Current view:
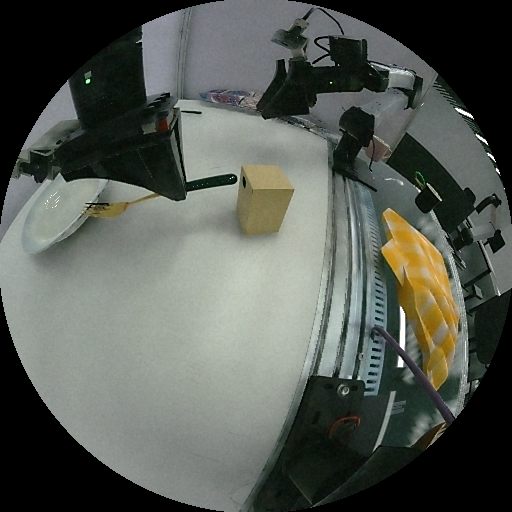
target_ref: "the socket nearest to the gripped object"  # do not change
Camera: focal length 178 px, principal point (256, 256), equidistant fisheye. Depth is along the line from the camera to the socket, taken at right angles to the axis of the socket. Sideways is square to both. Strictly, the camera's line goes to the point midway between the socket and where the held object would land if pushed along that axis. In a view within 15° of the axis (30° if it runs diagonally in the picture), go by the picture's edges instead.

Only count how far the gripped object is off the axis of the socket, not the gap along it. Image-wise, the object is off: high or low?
High
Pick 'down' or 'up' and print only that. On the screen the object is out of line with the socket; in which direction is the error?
up
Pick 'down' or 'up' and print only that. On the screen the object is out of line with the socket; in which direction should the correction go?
down
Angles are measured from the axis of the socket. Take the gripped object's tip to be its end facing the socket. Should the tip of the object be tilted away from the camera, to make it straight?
Yes
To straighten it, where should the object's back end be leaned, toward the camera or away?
It should be leaned toward the camera.
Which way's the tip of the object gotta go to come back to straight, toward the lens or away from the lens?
Away
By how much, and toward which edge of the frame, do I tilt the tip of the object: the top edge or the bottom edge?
6° toward the bottom edge
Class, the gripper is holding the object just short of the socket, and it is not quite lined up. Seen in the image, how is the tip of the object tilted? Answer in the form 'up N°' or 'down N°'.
up 6°
